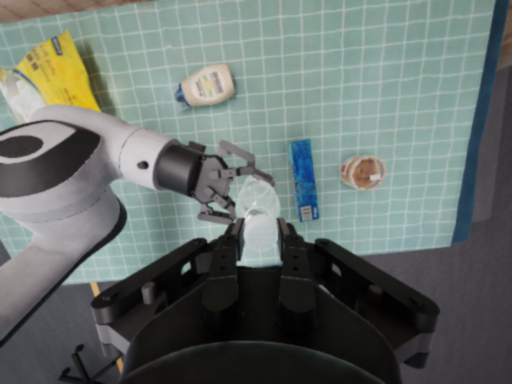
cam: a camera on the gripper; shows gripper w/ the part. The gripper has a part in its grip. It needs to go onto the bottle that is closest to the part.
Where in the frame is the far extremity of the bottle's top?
(258, 235)
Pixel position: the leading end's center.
(260, 229)
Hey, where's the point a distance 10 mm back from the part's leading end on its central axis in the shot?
(260, 234)
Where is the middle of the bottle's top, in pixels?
(257, 224)
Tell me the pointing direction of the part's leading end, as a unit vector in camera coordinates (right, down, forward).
[0.03, -0.22, 0.98]
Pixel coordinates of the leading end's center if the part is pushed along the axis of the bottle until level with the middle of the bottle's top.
(260, 222)
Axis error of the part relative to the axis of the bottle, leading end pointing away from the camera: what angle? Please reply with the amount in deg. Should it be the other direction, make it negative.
0
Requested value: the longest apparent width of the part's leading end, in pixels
33 px
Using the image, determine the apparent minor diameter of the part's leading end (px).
30 px
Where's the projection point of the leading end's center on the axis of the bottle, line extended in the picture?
(257, 231)
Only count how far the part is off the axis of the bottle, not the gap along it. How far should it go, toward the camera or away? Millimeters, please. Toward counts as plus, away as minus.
-2.0 mm
